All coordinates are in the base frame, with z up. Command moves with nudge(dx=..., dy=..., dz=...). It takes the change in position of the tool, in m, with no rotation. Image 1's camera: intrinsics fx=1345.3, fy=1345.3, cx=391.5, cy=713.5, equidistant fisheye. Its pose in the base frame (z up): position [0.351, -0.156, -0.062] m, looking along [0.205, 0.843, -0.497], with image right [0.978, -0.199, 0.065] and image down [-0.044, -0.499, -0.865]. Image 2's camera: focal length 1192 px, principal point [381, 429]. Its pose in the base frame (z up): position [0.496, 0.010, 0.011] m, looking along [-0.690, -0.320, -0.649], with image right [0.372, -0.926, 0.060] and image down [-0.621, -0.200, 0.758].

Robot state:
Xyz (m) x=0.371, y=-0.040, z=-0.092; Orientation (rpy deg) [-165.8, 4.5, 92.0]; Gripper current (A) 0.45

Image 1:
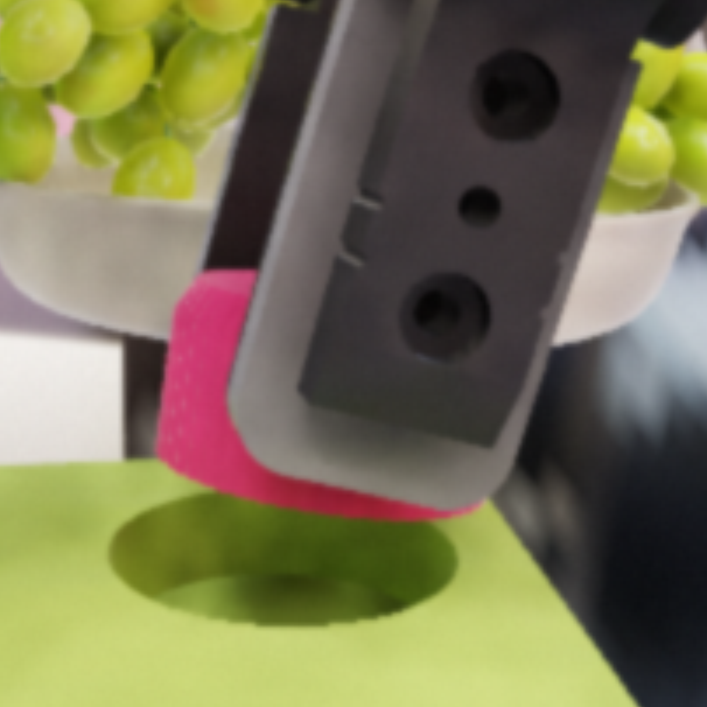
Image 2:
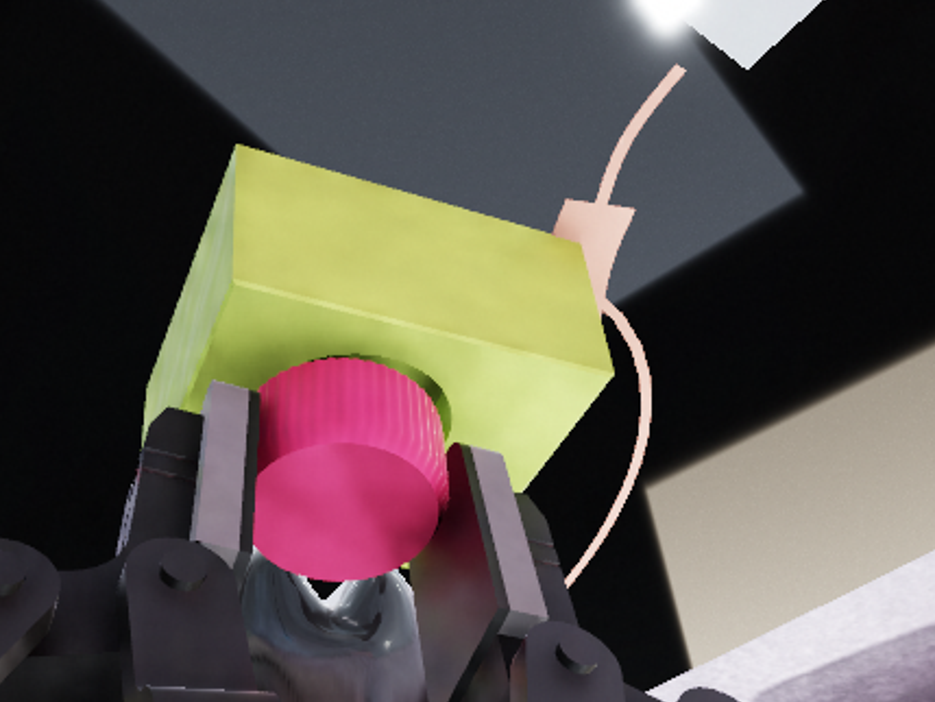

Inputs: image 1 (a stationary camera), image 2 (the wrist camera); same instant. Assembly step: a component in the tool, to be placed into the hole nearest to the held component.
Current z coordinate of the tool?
-0.092 m
